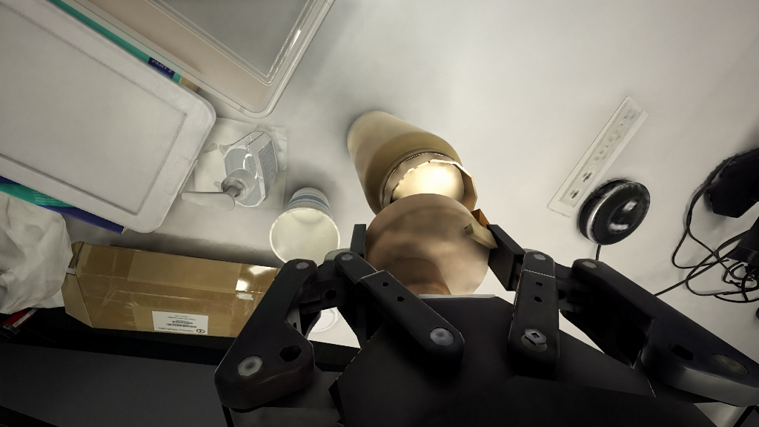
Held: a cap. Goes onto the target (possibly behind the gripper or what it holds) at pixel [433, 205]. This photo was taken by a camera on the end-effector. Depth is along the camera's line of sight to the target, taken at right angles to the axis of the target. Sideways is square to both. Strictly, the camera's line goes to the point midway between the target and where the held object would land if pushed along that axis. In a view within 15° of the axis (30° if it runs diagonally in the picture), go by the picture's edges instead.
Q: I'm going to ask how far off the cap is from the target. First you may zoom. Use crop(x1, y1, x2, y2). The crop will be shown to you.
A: crop(300, 50, 530, 280)
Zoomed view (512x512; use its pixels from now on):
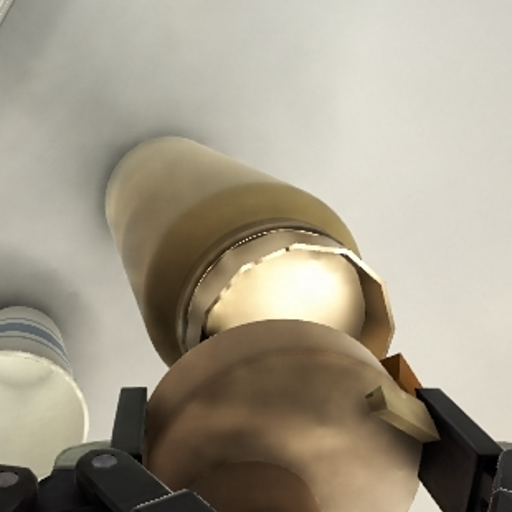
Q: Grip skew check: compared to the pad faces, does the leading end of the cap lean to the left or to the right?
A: Left
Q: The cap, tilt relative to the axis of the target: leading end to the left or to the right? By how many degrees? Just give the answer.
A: Right, 3°
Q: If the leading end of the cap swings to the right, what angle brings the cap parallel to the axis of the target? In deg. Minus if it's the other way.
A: -3
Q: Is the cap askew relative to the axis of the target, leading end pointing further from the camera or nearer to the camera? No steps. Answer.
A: Further
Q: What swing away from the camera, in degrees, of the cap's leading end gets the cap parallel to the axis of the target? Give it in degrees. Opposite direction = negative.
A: -5
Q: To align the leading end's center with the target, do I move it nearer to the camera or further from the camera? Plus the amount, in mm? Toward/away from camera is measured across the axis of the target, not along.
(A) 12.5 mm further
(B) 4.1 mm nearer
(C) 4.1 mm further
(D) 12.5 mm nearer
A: B
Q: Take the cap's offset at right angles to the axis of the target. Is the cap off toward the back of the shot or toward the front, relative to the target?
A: Toward the back
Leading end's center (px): [268, 440]
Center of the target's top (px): [297, 345]
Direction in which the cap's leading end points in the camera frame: [-0.09, -0.39, 0.92]
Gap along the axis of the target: 26.9 mm
